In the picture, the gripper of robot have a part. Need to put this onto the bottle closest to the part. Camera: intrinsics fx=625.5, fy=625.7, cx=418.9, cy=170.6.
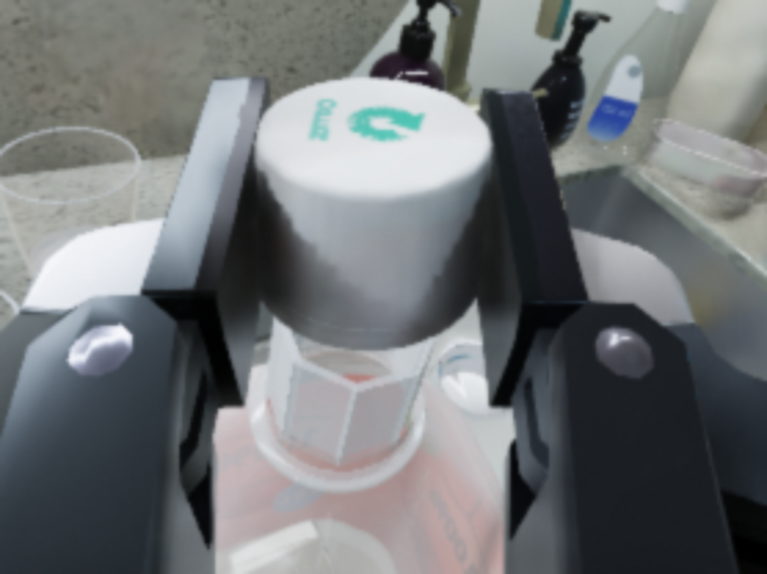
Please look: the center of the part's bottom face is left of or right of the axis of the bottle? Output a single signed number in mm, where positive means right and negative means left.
-0.4

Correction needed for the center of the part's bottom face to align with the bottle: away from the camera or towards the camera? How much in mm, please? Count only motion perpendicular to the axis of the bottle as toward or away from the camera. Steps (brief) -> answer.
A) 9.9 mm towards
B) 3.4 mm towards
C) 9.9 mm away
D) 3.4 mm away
Leading end at [370, 264], bottle at [359, 320]
Gap along the axis ≈ 15.8 mm
Pushed straight on, it lands at [354, 335]
Its miss has a component of 16.0 px towards the camera
Scale that way ≈ 4.76 px/mm
Offset = 16.0 / 4.76 = 3.4 mm
Answer: D

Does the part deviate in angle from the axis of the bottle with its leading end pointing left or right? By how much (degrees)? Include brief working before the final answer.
Leading end at [370, 264]
20 mm back along its center line: [375, 149]
If it were straight, that would be at [396, 152]
The difference has a component of 20.8 px left
At about 7.77 px/mm, that's 20.8 / 7.77 = 2.7 mm
Its back end leans asin(2.7 / 20) = 8° that way, so its leading end points right
Answer: 8° right
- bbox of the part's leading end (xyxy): [255, 198, 480, 352]
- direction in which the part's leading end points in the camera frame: [-0.08, 0.83, 0.56]
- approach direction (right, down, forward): [-0.21, 0.81, 0.55]
